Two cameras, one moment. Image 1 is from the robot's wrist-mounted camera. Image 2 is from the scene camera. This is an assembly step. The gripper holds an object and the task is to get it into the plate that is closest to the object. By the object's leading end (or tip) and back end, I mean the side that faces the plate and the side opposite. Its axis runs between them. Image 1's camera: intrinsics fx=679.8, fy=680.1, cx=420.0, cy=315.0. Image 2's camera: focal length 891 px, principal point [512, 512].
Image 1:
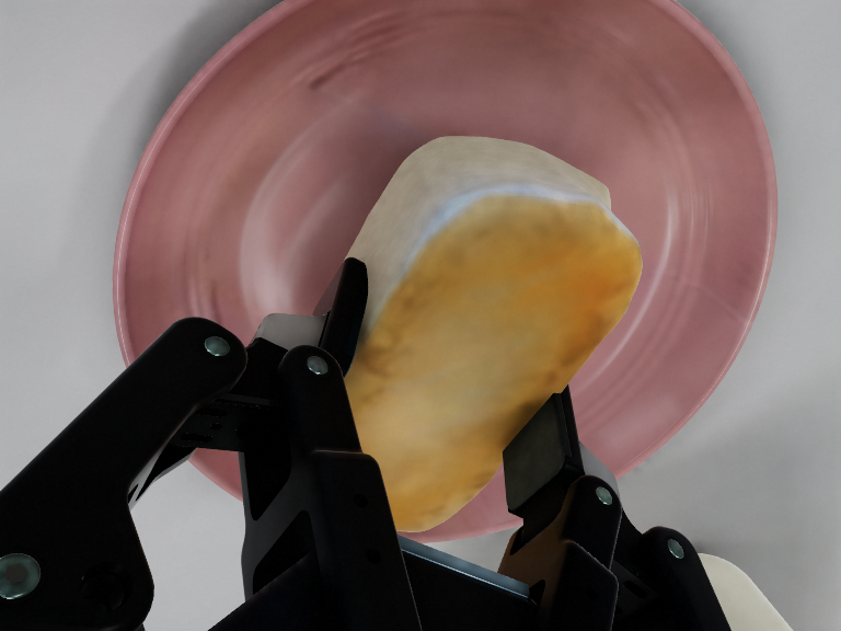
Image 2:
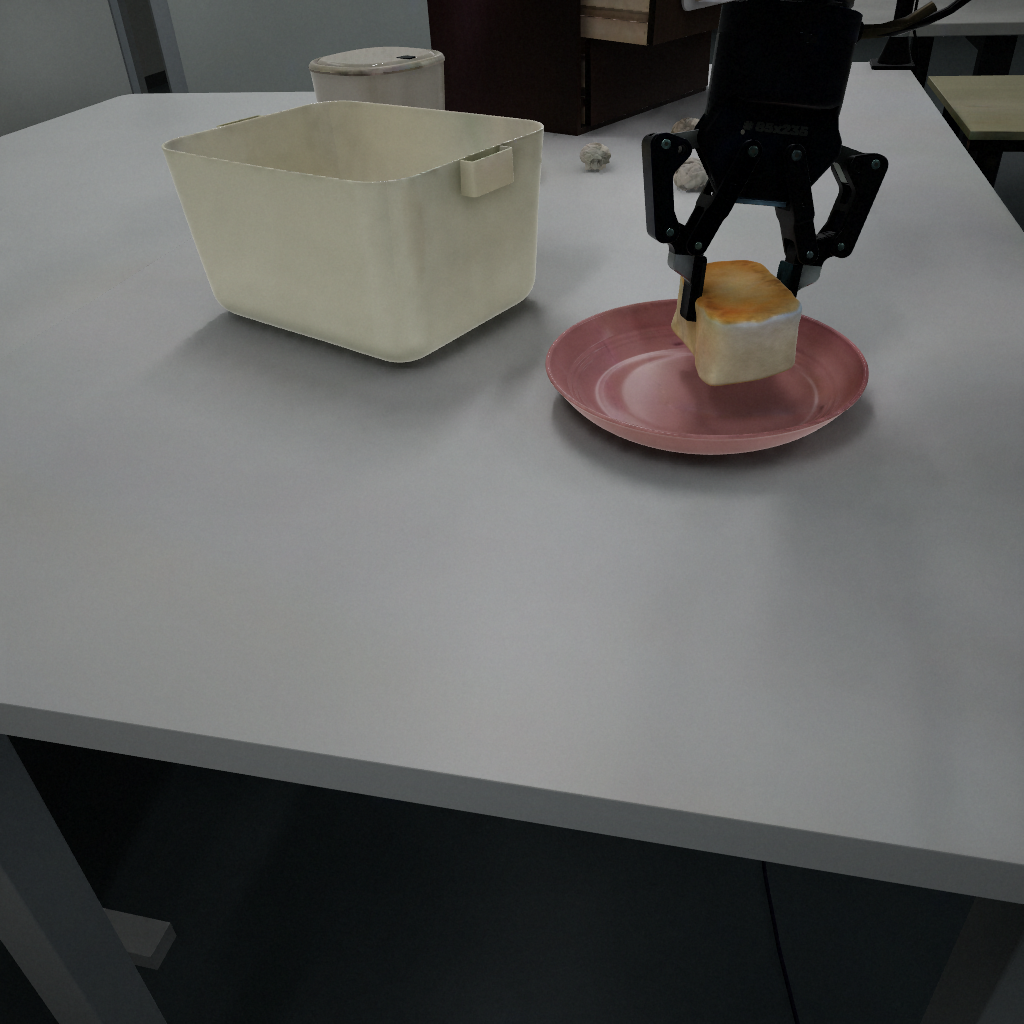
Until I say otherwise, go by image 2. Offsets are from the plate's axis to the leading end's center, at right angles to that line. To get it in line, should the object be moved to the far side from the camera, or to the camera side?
To the camera side, 4 mm.
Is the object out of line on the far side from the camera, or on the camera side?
On the far side from the camera, 4 mm.
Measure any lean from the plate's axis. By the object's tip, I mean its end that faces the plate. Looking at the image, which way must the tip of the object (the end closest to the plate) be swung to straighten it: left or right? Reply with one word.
left
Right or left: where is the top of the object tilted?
left
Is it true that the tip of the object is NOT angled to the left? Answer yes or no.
yes
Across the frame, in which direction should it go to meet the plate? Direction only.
left
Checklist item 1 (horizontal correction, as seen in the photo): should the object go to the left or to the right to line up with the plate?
Left
